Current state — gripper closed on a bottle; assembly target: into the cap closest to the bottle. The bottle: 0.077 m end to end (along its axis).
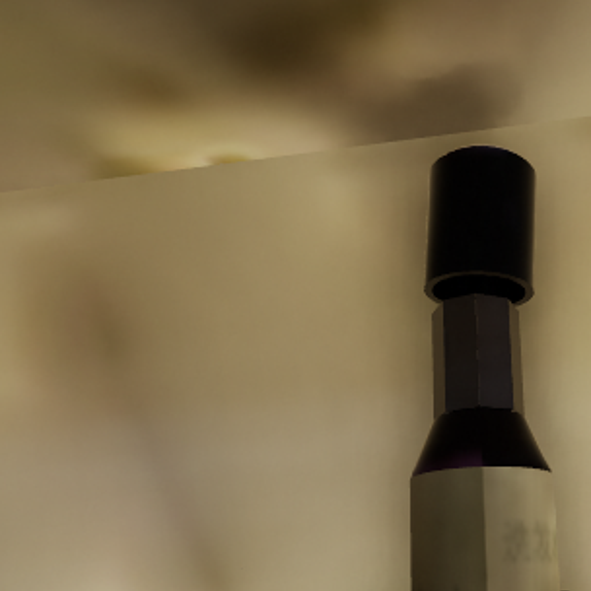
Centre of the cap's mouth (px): x=478, y=292
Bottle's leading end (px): x=475, y=313
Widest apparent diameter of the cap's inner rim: 93 px
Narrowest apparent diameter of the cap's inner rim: 34 px
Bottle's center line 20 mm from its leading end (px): x=478, y=414
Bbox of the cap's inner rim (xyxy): [432, 274, 525, 308]
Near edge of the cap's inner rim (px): x=479, y=274
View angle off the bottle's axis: 65 degrees
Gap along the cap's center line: 4.2 mm
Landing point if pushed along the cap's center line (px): x=475, y=291
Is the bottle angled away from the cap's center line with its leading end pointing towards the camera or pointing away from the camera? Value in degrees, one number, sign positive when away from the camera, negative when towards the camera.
+6
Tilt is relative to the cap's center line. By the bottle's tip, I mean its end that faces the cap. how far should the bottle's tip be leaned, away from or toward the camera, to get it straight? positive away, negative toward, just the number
-6°
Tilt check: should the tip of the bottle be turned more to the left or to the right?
right
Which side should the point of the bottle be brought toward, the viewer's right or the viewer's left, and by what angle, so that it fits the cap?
The viewer's right, 4°
